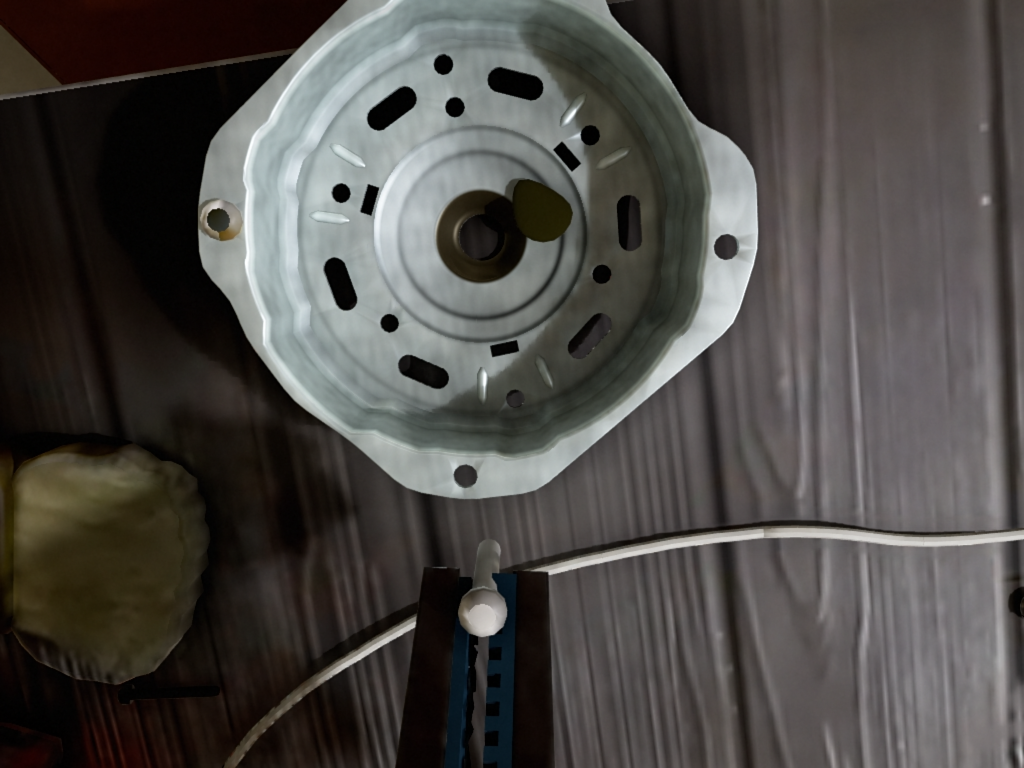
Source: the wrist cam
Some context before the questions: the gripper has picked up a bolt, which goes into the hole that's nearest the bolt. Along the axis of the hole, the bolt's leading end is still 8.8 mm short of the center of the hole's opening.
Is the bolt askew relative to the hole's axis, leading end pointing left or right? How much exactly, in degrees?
Right, 1°
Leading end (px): (489, 548)
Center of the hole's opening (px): (465, 476)
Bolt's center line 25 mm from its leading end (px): (482, 609)
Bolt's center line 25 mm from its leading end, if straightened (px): (484, 610)
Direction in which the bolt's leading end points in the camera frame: [0.01, -0.16, 0.99]
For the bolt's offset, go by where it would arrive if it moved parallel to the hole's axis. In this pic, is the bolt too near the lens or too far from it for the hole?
Too far
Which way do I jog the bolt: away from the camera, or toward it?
toward
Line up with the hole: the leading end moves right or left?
Left
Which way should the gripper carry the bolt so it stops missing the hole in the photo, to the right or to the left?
It should carry it to the left.
